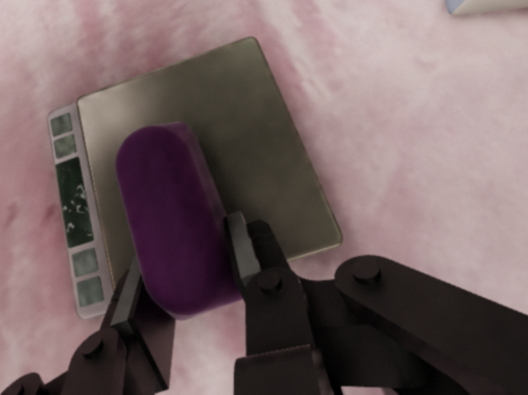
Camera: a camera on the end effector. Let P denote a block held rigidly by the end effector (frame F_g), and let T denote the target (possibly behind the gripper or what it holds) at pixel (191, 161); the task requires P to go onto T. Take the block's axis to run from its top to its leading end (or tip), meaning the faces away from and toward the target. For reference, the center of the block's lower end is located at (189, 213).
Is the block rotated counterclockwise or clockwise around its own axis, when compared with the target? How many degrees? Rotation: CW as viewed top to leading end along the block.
3° counterclockwise
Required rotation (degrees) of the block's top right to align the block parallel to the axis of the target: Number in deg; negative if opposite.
4
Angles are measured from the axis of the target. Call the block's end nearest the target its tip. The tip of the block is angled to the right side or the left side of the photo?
It is angled to the right side.
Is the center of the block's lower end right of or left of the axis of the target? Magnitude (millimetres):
0 mm
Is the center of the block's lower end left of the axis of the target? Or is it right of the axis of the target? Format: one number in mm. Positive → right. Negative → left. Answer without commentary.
0
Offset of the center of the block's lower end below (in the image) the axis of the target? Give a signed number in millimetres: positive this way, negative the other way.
22
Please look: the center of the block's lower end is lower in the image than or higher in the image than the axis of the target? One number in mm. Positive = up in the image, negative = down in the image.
-22
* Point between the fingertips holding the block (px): (199, 264)
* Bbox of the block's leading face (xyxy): [136, 129, 254, 310]
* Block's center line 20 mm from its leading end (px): (177, 212)
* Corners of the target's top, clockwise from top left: (73, 96), (255, 32), (350, 247), (114, 315)
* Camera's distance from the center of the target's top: 14.3 cm
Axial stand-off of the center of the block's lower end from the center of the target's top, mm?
Can't tell exactly when looking along the axis: roughly 0 to 12 mm. A side view would settle it.
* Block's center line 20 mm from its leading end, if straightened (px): (180, 212)
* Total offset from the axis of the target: 22 mm
